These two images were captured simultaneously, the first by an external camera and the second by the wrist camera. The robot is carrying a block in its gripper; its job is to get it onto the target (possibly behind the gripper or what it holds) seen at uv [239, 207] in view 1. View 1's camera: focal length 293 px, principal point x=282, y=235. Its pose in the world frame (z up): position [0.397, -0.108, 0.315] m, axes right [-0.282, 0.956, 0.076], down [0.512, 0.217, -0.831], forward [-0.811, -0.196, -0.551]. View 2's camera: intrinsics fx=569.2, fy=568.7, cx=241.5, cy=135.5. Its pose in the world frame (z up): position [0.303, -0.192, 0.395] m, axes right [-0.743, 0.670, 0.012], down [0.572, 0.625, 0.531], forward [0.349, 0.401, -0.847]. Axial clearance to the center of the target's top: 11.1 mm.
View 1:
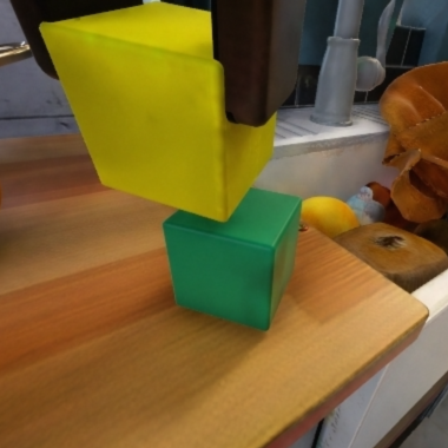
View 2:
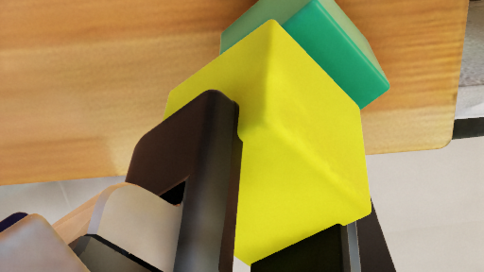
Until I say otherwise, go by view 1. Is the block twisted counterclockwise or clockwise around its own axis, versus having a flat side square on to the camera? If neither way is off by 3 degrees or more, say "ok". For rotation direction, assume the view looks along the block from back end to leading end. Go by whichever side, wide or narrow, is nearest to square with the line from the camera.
clockwise

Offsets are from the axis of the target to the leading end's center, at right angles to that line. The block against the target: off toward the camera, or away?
toward the camera

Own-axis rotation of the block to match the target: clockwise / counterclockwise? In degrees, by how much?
0 degrees

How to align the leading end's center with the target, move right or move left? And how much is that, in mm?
10 mm right

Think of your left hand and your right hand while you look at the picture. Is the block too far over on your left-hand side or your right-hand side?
It's too far over on the left-hand side.

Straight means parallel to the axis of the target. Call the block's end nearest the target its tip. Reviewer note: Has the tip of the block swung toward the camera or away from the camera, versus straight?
The tip has swung 12° away from the camera.

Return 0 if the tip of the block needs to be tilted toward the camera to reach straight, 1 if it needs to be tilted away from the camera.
0
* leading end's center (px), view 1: x=196, y=170
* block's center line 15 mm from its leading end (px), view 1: x=189, y=107
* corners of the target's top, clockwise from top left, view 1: x=160, y=221, x=215, y=179, x=302, y=196, x=273, y=248
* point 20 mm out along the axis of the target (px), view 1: x=238, y=132
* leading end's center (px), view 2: x=264, y=98
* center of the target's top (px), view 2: x=304, y=85
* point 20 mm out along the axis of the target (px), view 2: x=315, y=130
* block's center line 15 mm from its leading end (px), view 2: x=261, y=148
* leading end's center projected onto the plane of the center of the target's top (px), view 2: x=262, y=75
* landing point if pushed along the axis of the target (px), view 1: x=200, y=210

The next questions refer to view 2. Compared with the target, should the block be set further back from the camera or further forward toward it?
Further back

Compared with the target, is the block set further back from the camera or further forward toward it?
Further forward

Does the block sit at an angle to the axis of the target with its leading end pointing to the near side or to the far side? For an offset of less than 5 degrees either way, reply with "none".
near side

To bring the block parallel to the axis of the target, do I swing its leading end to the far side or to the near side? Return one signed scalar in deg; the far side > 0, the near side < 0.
11
